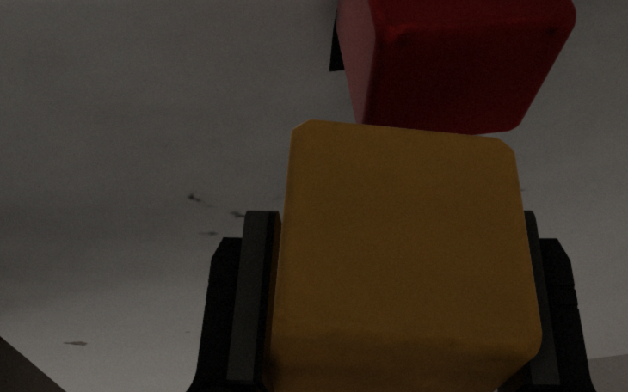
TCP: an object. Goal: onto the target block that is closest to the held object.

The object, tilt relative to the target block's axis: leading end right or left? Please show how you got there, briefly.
Leading end at (385, 186)
30 mm back along its center line: (385, 300)
If it were straight, that would be at (410, 304)
The difference has a component of 21.3 px left
At about 4.55 px/mm, that's 21.3 / 4.55 = 4.7 mm
Its tail end leans asin(4.7 / 30) = 9° that way, so its leading end points right
So: Right
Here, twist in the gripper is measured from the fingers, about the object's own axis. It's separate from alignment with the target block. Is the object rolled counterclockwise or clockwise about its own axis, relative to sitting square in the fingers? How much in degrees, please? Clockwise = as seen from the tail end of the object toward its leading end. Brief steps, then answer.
Across its leading end, its midline runs from (288, 177) to (480, 195)
Square in the fingers, that would run from (288, 185) to (483, 188)
So it's rolled about 8° clockwise
So: Clockwise, 8 deg
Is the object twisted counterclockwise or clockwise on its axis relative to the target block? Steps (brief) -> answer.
Across its leading end, its midline runs from (288, 177) to (480, 195)
Matched to the target block, that would run from (287, 181) to (482, 192)
So it's rolled about 4° clockwise
So: Clockwise
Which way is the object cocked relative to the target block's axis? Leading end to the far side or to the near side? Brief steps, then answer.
If it were straight, the object would be seen about 63° from end-on
It's seen about 55° from end-on
Its tail end leans 63 - 55 = 8° to the near side, so its leading end points to the far side
So: Far side
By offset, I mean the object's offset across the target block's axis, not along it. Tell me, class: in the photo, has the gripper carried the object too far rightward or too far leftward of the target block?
It has carried it too far leftward.
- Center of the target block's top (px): (459, 91)
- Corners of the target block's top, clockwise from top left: (380, 36), (583, 18), (518, 133), (360, 149)
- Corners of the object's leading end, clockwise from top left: (293, 112), (514, 135), (453, 242), (283, 227)
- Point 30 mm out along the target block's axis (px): (490, 192)
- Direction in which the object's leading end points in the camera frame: [0.05, -0.84, 0.54]
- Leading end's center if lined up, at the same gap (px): (483, 169)
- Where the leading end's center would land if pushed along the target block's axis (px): (367, 108)
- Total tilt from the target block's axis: 13 deg
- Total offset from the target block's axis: 24.0 mm
